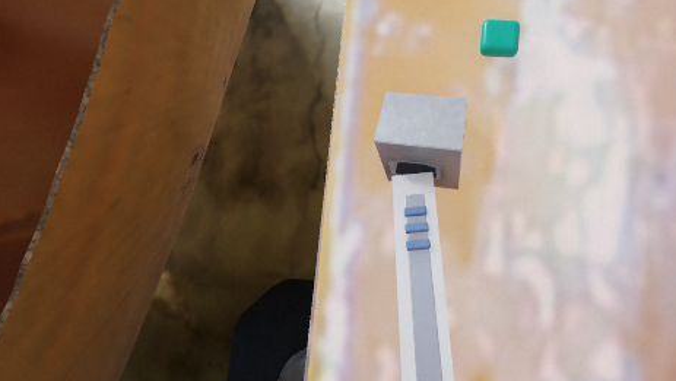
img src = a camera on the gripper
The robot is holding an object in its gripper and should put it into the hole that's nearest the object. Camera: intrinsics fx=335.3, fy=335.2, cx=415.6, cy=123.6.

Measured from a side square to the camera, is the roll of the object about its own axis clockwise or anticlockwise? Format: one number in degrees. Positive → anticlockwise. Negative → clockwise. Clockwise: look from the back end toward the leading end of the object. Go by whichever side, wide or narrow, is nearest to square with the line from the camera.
2

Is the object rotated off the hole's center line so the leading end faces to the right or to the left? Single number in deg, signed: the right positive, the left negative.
-14

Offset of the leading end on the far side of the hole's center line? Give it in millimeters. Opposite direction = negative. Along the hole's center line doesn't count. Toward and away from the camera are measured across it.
-2

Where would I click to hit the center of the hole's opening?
(414, 170)

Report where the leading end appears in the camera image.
(413, 178)

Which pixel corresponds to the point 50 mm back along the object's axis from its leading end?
(422, 294)

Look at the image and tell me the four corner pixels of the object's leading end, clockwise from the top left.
(391, 176), (432, 171), (433, 180), (394, 184)

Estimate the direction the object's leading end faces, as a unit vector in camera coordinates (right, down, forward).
[-0.08, -0.84, 0.54]

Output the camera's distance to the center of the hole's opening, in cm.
16.6 cm

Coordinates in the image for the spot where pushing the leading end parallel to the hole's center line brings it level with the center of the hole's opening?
(414, 168)

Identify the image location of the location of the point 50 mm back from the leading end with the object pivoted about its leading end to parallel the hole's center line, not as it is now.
(392, 293)
